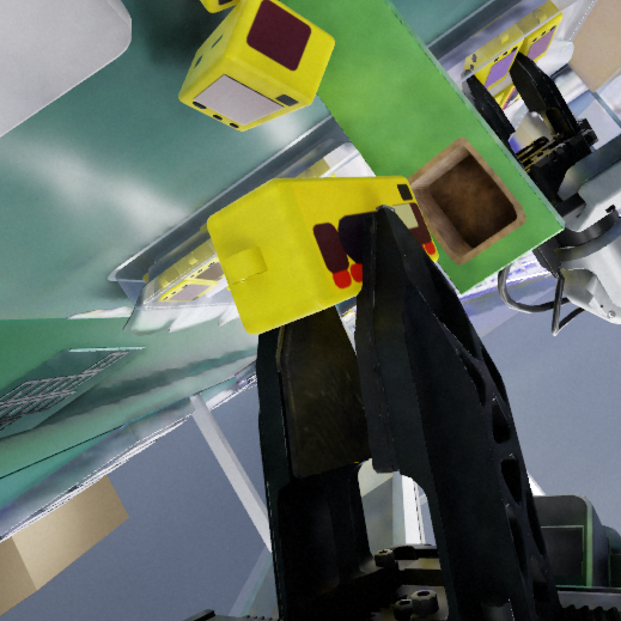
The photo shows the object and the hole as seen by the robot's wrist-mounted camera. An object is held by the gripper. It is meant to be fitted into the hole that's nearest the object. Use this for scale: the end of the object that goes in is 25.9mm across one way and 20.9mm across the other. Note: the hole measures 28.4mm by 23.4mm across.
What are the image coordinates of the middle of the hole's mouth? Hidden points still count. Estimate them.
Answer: (461, 201)

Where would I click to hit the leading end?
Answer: (394, 229)

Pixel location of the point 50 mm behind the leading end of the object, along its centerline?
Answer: (290, 253)

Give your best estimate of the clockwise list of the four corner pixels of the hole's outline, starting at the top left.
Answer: (405, 188), (464, 142), (521, 216), (457, 259)

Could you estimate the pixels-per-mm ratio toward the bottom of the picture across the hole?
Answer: 3.2

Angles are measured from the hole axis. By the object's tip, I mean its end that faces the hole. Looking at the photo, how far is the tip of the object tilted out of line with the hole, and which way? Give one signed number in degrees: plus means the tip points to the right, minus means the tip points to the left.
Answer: 7.3°

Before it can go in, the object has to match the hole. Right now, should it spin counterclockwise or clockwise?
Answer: counterclockwise

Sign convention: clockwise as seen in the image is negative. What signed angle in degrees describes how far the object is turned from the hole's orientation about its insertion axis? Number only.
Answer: -13.0

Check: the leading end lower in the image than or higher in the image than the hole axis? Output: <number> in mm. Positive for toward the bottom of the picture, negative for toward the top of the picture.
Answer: 7.6

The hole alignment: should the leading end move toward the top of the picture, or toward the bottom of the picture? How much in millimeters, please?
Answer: up, 7.6 mm

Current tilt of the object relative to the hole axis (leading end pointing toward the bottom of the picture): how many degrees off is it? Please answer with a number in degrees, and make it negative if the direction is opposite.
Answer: -1.6

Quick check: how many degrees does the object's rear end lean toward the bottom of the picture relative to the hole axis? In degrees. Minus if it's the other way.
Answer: 1.6

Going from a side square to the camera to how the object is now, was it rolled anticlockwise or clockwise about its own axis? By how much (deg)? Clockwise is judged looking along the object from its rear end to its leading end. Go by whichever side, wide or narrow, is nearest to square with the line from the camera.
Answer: anticlockwise, 10.1°

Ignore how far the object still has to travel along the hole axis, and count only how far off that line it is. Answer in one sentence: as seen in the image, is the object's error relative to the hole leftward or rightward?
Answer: Its error is leftward.

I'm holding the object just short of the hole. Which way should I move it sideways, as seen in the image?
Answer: Right.
